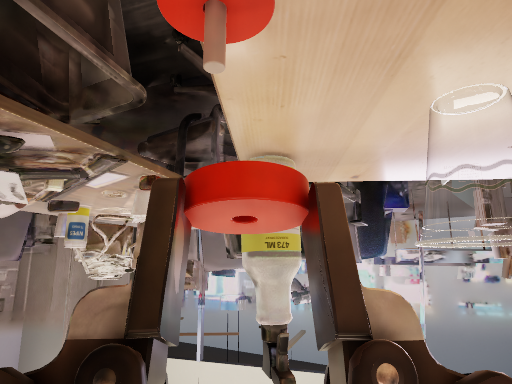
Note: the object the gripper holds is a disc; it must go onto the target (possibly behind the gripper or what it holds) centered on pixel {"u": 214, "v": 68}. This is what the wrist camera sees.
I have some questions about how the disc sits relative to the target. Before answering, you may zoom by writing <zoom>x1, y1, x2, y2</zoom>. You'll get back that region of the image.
<zoom>100, 0, 360, 260</zoom>
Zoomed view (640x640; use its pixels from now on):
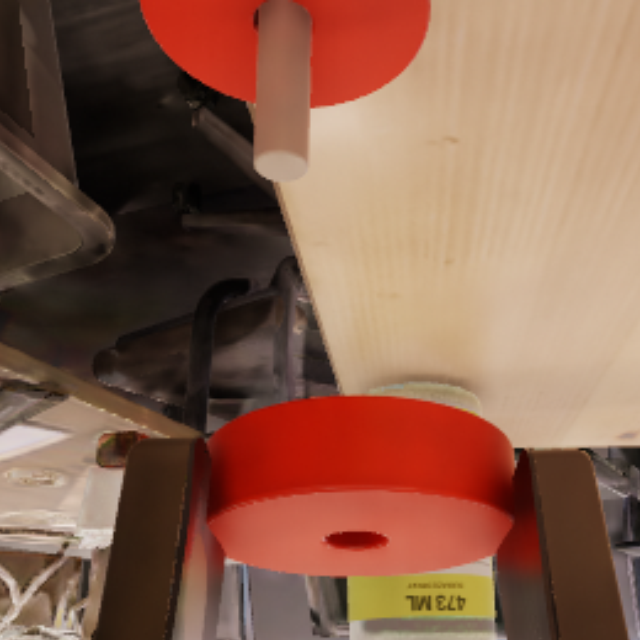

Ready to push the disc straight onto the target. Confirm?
Not yet. Swing the disc's tail end 8.3° away from the camera, pivoting on its leading end. Shift the disc 9.9 mm left and 4.0 mm towards the camera. Then slide it straight on.
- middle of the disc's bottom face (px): (359, 459)
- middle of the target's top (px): (281, 168)
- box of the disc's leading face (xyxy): [203, 393, 513, 506]
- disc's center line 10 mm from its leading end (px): (359, 539)
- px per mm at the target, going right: 8.1
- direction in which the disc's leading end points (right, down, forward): [-0.02, -0.94, 0.35]
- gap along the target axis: 35.9 mm
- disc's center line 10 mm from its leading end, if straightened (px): (359, 542)
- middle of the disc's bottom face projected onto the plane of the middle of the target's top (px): (359, 189)
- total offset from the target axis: 10.7 mm
